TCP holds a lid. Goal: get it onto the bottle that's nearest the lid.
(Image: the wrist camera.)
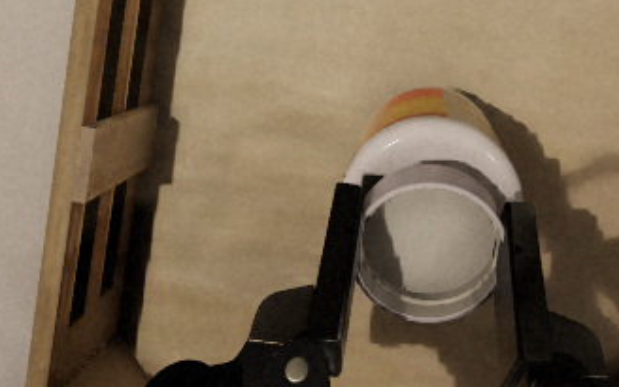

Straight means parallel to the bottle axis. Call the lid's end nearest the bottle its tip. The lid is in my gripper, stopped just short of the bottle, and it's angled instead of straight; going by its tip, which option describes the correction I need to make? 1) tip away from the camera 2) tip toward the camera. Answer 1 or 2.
1
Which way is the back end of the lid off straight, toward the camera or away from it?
Away from the camera, by 11°.
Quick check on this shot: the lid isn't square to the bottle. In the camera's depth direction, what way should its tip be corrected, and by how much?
Away from the camera, 11°
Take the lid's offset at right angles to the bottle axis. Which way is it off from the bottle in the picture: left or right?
Left
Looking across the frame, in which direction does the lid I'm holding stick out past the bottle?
To the left.
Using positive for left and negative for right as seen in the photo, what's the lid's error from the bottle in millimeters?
+1.1 mm
